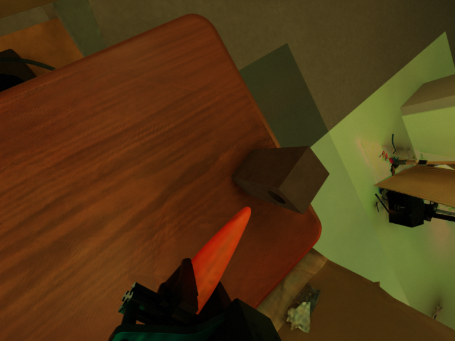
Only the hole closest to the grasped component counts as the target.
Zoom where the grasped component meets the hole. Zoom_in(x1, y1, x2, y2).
zoom_in(180, 160, 320, 300)
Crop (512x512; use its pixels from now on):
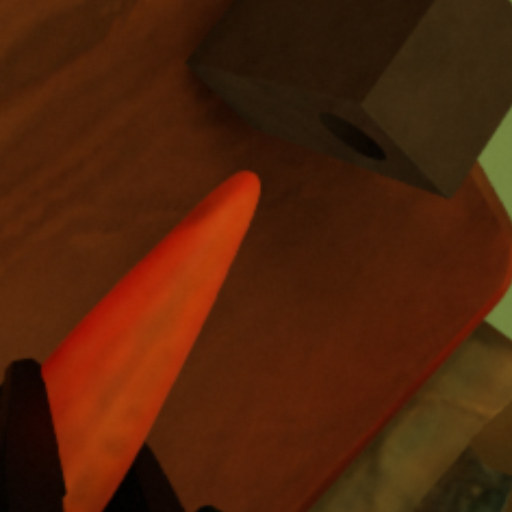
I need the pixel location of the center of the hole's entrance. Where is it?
(351, 136)
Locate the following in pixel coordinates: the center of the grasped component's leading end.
(254, 173)
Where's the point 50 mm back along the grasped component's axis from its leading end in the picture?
(120, 358)
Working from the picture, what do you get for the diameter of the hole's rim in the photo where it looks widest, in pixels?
82 px
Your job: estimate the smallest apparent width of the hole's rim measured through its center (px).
21 px
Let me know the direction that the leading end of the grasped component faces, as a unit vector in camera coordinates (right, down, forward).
[0.61, -0.76, 0.24]
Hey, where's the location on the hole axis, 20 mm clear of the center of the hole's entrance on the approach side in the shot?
(303, 204)
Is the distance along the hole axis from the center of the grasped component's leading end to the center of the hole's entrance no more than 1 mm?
No
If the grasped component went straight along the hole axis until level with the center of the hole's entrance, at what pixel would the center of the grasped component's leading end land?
(306, 103)
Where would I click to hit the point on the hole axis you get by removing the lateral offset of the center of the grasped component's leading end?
(300, 208)
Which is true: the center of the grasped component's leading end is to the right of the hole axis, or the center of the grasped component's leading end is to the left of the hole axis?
Left
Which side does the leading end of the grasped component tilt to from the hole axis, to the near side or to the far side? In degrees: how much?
Far side, 1°
